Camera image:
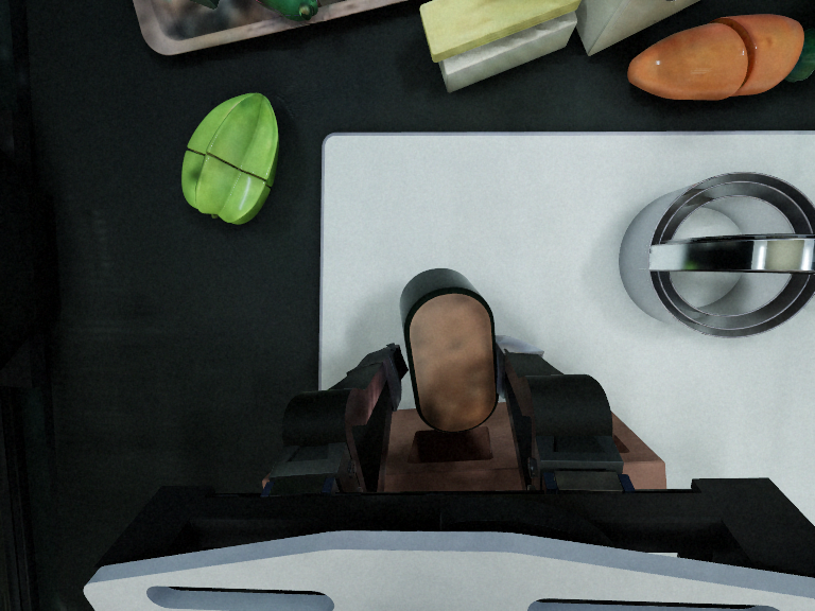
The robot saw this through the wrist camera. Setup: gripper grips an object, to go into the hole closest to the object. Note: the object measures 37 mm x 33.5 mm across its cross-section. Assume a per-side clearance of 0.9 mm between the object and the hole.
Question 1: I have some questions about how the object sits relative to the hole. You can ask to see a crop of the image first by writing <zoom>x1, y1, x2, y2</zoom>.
<zoom>310, 190, 630, 510</zoom>
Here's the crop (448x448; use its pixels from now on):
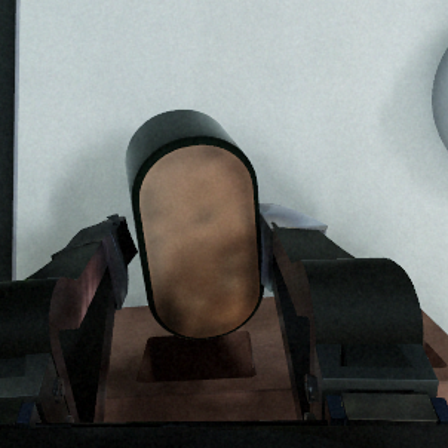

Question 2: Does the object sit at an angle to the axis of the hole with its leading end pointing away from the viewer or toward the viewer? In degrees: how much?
away, 16 deg

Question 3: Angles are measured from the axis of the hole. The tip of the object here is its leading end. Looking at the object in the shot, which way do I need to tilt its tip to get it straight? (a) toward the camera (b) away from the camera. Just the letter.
a

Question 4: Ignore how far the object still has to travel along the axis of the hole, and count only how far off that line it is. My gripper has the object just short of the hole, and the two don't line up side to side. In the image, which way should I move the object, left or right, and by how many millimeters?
Left, 4 mm

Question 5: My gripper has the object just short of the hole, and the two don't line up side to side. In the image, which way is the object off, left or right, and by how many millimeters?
Right, 4 mm

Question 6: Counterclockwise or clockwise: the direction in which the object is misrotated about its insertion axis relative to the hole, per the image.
counterclockwise

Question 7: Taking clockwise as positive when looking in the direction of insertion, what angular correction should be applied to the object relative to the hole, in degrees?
11°

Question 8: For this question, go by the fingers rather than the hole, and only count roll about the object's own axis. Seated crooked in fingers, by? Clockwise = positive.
-11°

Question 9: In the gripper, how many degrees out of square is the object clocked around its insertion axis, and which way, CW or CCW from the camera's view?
11° CCW

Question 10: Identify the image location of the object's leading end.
[202, 310]

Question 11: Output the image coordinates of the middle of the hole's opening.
[196, 354]

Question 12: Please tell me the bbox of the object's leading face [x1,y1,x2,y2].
[173, 280, 236, 345]

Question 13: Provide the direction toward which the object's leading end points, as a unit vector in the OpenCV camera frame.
[0.14, 0.93, 0.35]

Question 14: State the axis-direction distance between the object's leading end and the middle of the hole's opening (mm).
16 mm

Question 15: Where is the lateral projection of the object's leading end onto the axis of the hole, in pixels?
[191, 311]

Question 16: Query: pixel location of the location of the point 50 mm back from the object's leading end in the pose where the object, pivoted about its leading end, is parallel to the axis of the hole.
[185, 168]
